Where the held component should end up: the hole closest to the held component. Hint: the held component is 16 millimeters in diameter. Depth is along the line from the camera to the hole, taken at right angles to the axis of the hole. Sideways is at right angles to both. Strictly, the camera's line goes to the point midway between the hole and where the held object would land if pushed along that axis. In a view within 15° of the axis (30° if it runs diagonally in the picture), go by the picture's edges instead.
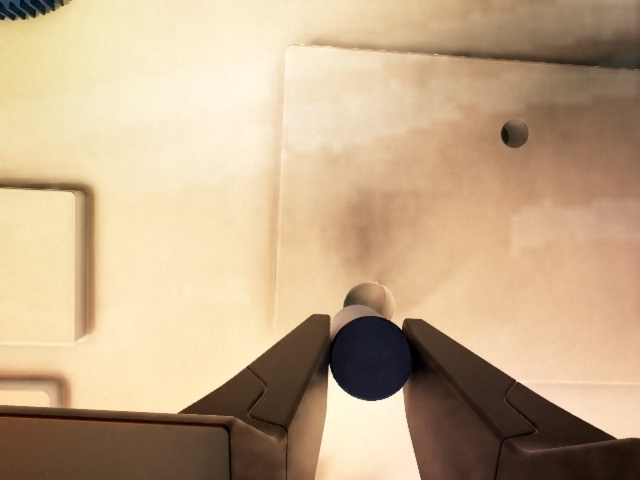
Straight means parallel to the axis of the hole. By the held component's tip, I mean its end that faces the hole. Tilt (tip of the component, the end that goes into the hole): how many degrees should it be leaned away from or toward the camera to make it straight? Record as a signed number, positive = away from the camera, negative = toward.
-12°

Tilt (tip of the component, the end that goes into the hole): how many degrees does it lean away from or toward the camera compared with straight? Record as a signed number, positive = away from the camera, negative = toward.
12°
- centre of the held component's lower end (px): (357, 332)
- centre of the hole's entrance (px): (369, 307)
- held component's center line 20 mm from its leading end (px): (361, 340)
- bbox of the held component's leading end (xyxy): [329, 304, 384, 360]
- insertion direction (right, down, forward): [-0.07, -0.10, 0.99]
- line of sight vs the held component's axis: 6°
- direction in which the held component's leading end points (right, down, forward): [0.02, 0.09, 1.00]
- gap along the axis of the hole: 18.5 mm
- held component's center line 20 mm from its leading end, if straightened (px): (368, 355)
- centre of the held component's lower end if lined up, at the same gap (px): (380, 322)
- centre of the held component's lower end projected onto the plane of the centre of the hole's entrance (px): (348, 316)
